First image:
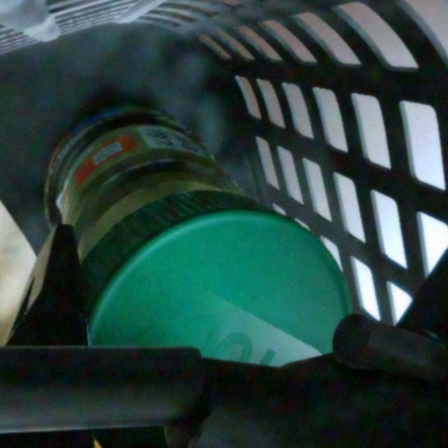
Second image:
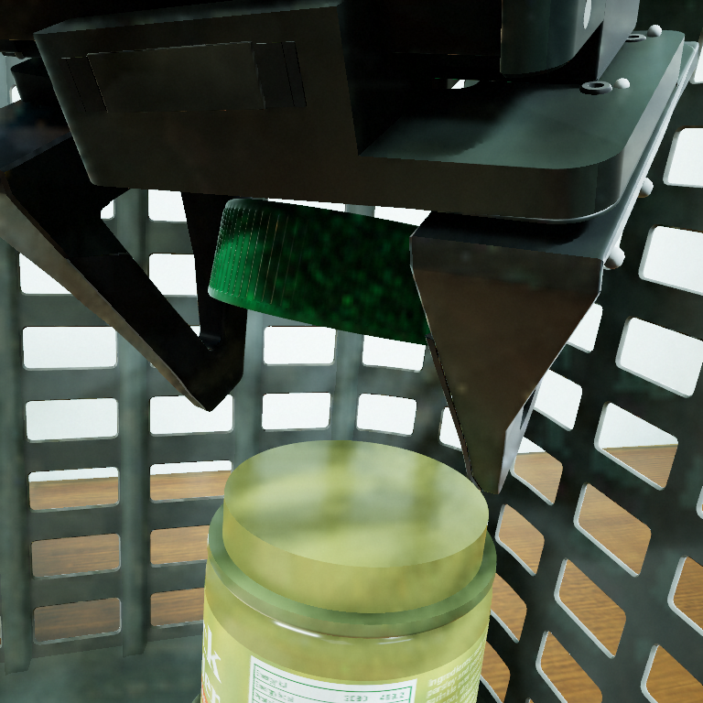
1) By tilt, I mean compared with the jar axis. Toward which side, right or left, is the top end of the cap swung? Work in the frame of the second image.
right
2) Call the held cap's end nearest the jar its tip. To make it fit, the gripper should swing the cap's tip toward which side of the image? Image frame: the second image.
Right
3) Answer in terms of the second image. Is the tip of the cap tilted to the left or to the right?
The tip is tilted to the left.
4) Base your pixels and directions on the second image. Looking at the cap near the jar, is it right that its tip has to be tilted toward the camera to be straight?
No
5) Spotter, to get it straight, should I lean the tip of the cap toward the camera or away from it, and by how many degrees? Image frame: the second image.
Away from the camera, 9°
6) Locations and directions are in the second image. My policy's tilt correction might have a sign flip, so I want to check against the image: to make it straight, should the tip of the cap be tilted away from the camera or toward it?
The tip should be tilted away from the camera.
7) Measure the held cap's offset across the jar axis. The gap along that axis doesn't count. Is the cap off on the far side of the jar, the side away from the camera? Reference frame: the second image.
Yes
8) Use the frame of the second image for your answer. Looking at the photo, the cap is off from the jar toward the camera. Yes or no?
No
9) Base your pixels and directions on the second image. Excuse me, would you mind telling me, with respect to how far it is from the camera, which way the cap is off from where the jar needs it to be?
Too far from the camera
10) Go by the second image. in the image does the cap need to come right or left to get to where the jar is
right
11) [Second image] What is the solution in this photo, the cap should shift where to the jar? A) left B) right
B
